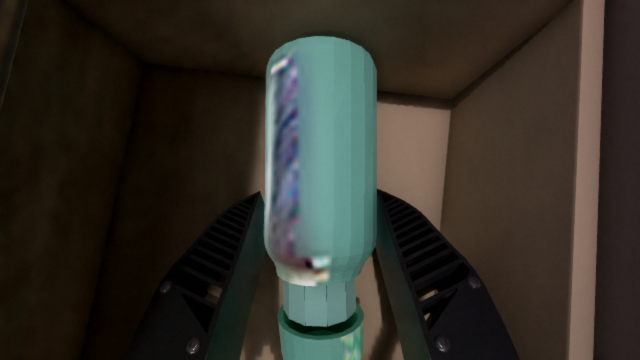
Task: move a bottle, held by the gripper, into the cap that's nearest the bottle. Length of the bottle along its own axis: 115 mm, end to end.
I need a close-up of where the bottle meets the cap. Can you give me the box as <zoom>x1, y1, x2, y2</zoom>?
<zoom>150, 30, 480, 360</zoom>
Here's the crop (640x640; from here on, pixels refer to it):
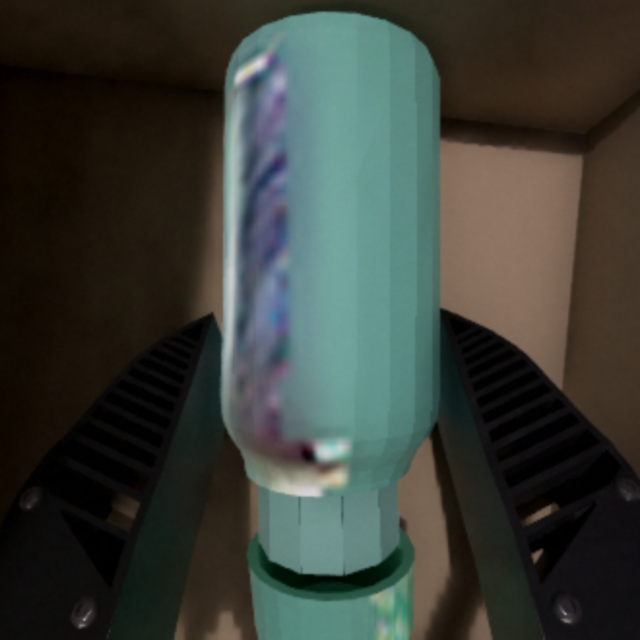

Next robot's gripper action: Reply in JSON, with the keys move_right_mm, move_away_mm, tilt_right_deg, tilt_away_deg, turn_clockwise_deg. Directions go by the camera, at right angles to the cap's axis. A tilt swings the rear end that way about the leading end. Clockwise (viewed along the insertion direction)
{"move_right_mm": 0.2, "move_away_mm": -0.1, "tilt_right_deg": 1, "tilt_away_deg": 1, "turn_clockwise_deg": 0}

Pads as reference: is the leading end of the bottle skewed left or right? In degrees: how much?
0°
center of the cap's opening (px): (330, 545)
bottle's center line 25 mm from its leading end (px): (327, 429)
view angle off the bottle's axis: 63°
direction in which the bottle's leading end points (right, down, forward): [0.02, 1.00, -0.05]
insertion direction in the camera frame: [0.01, 1.00, -0.06]
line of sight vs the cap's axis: 62°
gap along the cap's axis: 0.31 cm
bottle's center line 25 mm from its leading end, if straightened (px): (328, 429)
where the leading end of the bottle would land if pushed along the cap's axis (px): (329, 545)
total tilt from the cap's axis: 1°
